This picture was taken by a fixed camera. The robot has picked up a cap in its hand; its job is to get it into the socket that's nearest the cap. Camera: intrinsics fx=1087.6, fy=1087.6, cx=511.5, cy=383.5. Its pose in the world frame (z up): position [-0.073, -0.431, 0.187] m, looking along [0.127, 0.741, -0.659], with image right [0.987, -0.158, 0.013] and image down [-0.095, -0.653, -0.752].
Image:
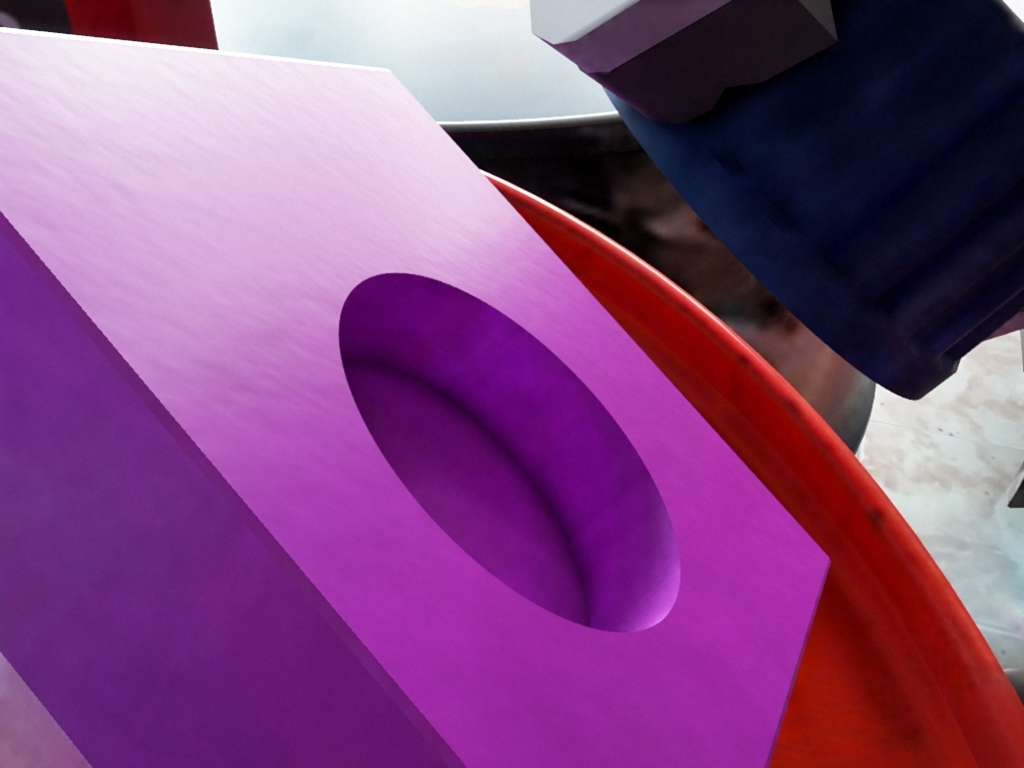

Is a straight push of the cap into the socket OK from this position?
Yes. It's lined up and straight, so push it straight in.

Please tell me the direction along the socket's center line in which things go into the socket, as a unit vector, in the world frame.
[-0.65, 0.00, -0.76]

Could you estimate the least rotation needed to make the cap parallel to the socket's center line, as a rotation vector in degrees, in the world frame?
[0, -1, 0]

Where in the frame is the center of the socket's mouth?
(521, 438)

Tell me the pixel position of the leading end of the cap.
(760, 211)

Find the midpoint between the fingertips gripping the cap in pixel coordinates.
(763, 173)

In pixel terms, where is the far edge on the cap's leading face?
(784, 189)

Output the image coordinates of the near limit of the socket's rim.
(433, 520)

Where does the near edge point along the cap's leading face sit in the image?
(723, 244)

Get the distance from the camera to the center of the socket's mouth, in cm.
12.5 cm

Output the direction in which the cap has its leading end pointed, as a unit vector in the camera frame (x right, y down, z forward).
[-0.66, 0.62, 0.41]

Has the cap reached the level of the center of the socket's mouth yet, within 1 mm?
no
